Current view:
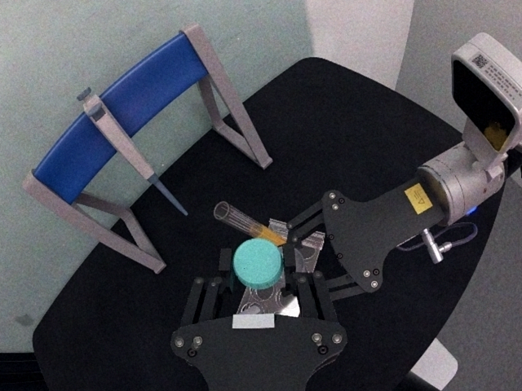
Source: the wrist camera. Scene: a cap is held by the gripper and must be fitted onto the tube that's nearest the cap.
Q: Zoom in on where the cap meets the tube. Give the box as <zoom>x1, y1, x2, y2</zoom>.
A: <zoom>170, 160, 330, 320</zoom>
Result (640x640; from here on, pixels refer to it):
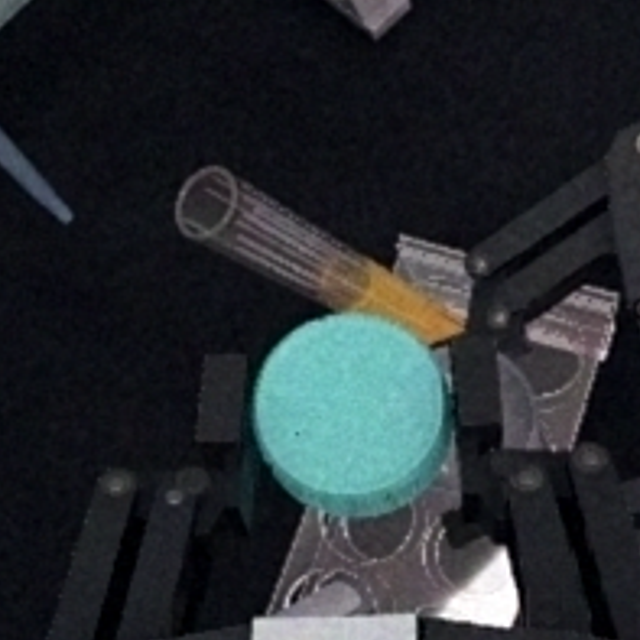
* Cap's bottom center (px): (356, 423)
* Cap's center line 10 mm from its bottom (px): (351, 408)
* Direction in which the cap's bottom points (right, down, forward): [0.08, 0.52, 0.85]
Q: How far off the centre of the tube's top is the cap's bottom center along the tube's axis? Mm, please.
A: Unclear from nearly end-on: roughly 3 to 22 mm. A look from the side would help.
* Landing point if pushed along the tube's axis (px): (363, 427)
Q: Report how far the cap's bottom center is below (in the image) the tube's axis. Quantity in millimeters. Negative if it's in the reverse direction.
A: 1
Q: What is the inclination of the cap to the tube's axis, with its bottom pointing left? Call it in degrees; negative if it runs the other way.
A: 6
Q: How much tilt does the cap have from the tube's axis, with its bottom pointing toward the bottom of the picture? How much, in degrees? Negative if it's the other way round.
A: 6
